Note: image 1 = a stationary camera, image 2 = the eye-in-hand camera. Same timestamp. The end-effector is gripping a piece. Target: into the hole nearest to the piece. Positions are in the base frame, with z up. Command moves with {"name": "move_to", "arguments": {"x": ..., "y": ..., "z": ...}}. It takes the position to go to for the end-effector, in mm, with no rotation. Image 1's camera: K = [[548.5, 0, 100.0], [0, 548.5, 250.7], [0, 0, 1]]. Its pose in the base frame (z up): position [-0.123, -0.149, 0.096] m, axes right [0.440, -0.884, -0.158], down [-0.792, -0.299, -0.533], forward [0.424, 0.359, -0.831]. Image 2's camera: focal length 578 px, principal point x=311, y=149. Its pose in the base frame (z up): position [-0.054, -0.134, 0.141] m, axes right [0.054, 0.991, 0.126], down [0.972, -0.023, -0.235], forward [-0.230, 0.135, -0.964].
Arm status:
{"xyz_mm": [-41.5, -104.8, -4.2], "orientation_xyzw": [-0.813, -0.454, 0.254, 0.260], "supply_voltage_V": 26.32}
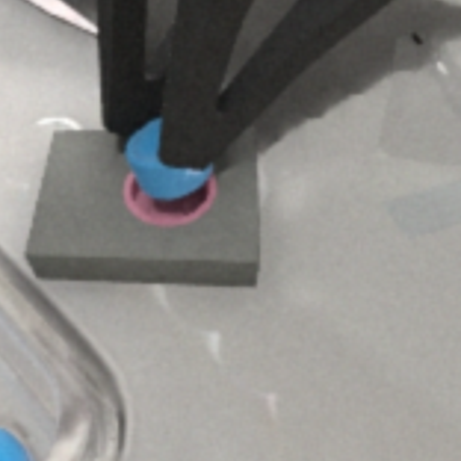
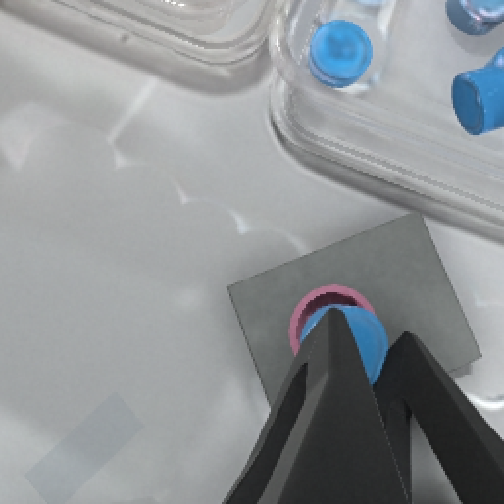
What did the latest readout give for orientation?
[-0.813, -0.454, 0.254, 0.260]
